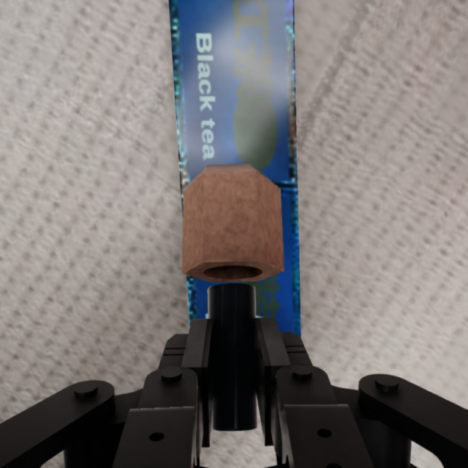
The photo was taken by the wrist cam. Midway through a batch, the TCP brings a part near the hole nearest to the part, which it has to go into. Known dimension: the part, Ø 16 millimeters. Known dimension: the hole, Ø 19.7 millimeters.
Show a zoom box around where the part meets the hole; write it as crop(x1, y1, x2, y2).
crop(110, 208, 370, 468)
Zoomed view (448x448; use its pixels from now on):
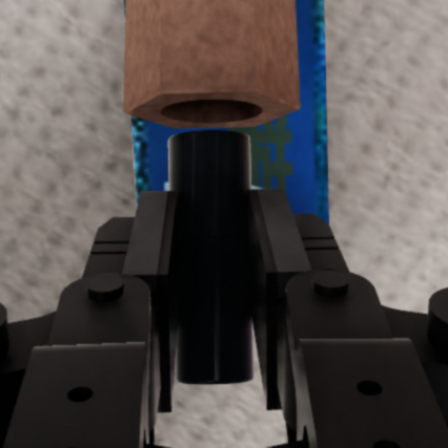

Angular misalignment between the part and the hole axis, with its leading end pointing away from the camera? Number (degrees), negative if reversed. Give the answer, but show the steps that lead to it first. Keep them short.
If it were straight, the part would be seen about 78° from end-on
It's seen about 79° from end-on
Its tail end leans 79 - 78 = 1° away from the camera, so its leading end points towards the camera
Final answer: -1
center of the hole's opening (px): (211, 111)
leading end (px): (209, 137)
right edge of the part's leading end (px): (250, 136)
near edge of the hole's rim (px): (211, 99)
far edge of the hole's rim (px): (211, 122)
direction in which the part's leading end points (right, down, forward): [-0.02, -0.95, 0.30]
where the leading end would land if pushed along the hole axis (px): (208, 114)
